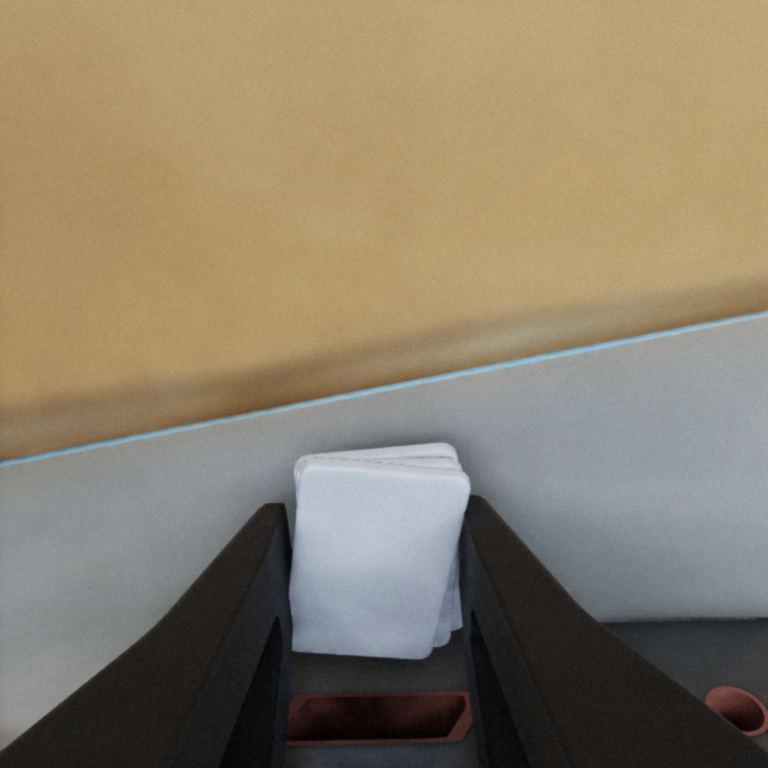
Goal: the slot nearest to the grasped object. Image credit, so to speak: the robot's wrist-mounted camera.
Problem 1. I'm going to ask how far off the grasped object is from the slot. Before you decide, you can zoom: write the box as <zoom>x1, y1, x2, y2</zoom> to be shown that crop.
<zoom>120, 318, 570, 768</zoom>
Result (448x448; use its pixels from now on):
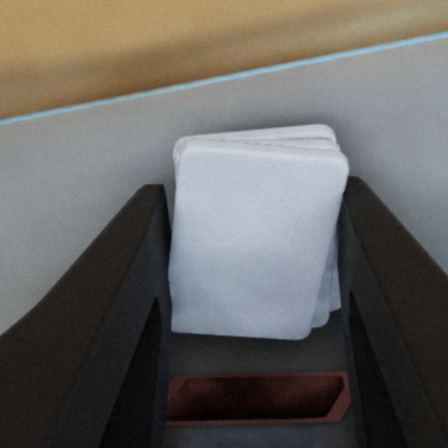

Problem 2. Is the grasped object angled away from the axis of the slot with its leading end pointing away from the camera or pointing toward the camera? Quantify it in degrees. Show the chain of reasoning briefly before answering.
If it were straight, the grasped object would be seen about 44° from end-on
It's seen about 40° from end-on
Its tail end leans 44 - 40 = 4° toward the camera, so its leading end points away from the camera
Final answer: away, 4°

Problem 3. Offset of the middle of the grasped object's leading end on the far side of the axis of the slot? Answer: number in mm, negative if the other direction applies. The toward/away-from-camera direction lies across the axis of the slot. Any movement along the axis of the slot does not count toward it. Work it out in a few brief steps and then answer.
Leading end at (256, 326), slot at (254, 397)
Gap along the axis ≈ 7.9 mm
Pushed straight in, it lands at (256, 365)
Its miss has a component of 32.3 px away from the camera
Scale that way ≈ 5.49 px/mm
Offset = 32.3 / 5.49 = 5.9 mm
Final answer: 5.9

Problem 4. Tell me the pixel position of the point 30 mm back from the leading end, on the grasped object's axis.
(258, 167)

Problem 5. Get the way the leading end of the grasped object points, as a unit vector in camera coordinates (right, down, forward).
[-0.01, 0.85, 0.52]

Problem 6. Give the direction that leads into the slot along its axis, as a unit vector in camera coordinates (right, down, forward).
[-0.01, 0.89, 0.45]
